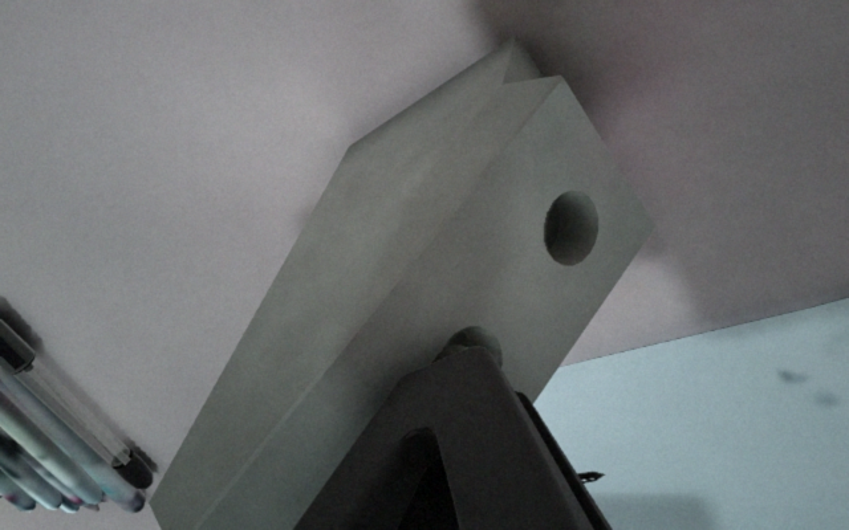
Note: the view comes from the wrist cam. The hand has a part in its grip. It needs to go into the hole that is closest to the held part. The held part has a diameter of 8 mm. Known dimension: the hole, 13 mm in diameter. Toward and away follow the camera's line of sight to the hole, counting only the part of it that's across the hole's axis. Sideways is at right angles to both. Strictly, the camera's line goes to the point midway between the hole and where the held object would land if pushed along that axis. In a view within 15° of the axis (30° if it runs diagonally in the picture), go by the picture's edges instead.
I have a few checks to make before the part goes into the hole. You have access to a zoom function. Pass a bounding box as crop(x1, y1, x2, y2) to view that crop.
crop(350, 240, 550, 440)
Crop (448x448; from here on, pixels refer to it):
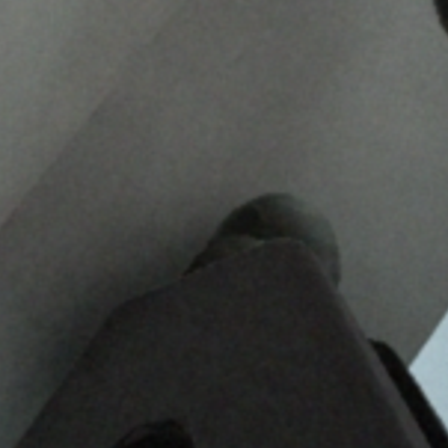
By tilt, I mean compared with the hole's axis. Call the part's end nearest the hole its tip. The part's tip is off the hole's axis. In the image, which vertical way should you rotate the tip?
Down
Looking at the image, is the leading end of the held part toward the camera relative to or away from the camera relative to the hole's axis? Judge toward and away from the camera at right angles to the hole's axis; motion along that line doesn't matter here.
Toward
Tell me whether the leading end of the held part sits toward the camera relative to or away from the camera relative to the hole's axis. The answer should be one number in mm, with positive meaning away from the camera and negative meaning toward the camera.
-4
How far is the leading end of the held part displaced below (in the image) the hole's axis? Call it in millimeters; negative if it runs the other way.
1
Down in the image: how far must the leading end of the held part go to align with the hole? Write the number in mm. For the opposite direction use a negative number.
-1
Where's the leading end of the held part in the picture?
(227, 288)
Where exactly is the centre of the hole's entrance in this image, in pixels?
(269, 283)
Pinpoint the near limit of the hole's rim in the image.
(201, 253)
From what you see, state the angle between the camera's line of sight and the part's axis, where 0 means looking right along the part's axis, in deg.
37 degrees
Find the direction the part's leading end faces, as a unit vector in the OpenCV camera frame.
[-0.42, -0.26, 0.87]
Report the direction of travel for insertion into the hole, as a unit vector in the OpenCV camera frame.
[-0.54, -0.13, 0.83]
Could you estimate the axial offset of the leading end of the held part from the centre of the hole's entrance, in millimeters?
1 mm
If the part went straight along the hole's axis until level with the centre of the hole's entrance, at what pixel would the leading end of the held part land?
(218, 284)
